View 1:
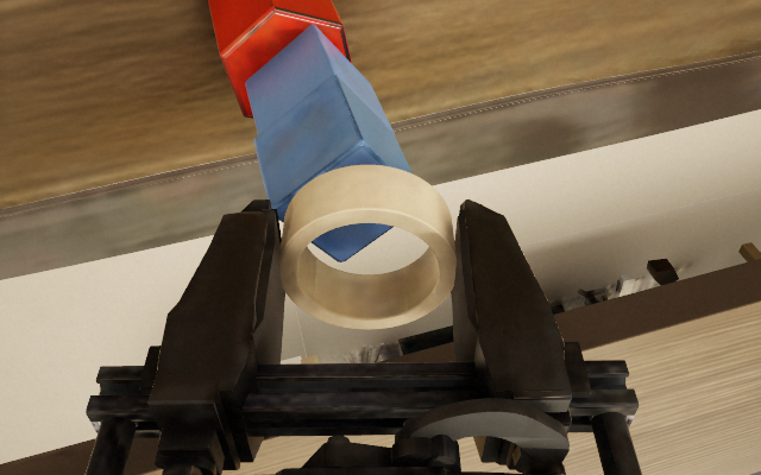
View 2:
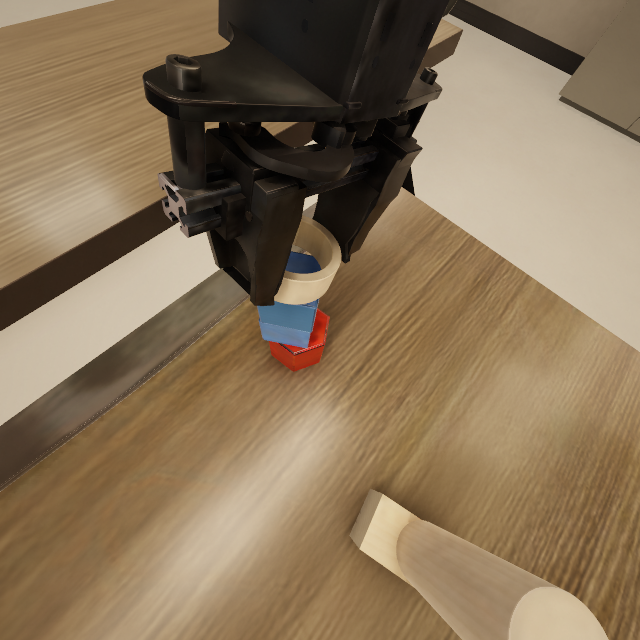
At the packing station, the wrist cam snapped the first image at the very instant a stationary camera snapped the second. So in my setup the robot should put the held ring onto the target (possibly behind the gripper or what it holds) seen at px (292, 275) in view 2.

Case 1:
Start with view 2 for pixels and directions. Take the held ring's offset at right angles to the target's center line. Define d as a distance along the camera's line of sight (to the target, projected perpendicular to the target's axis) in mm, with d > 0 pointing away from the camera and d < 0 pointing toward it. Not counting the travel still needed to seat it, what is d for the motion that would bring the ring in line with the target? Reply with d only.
1.3
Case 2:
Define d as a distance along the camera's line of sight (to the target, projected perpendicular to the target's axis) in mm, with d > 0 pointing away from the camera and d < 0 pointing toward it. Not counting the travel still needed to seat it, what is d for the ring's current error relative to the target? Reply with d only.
-1.3
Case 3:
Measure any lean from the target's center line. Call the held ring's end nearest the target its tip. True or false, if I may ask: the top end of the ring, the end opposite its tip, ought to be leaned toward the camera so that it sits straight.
True
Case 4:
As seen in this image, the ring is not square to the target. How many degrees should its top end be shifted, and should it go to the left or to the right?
12 degrees, to the left
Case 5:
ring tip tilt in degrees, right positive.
-12
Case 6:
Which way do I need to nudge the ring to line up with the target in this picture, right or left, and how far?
Right, 2.0 mm
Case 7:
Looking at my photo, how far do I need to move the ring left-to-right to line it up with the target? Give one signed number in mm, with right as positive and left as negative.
+2.0 mm
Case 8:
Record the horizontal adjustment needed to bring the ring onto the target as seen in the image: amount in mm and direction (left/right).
2.0 mm right
